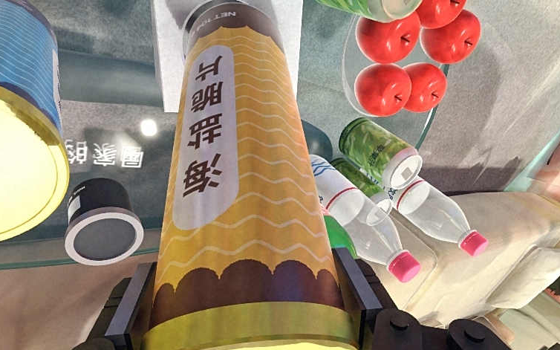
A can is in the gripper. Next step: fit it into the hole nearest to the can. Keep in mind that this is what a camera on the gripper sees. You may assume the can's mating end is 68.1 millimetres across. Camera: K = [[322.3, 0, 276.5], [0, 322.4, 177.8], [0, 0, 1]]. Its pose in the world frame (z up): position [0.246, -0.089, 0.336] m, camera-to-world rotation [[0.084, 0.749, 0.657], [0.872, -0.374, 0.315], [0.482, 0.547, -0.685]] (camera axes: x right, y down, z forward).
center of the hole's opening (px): [227, 49]
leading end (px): [236, 51]
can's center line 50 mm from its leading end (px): [238, 93]
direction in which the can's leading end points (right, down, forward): [-0.11, -0.77, 0.63]
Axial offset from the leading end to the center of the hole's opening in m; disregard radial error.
Hard to tell when looking along the axis: probably 0.0070 to 0.0350 m. A side view would settle it.
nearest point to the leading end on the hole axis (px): [226, 51]
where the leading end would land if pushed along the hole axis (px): [236, 50]
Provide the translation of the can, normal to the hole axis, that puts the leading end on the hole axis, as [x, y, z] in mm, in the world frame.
[-1.0, -6.2, -2.7]
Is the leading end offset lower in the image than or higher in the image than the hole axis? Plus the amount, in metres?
lower, 0.0003 m
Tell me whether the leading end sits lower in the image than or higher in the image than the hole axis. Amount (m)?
lower, 0.0003 m
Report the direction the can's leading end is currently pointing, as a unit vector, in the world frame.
[-0.17, 0.39, -0.90]
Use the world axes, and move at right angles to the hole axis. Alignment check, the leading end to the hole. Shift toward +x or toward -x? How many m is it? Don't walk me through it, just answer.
-x, 0.0010 m
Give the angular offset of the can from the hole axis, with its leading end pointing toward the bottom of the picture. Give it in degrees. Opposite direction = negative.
-26
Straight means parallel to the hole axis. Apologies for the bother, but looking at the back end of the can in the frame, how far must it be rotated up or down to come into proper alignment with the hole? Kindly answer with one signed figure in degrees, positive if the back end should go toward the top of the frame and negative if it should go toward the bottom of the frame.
+26°
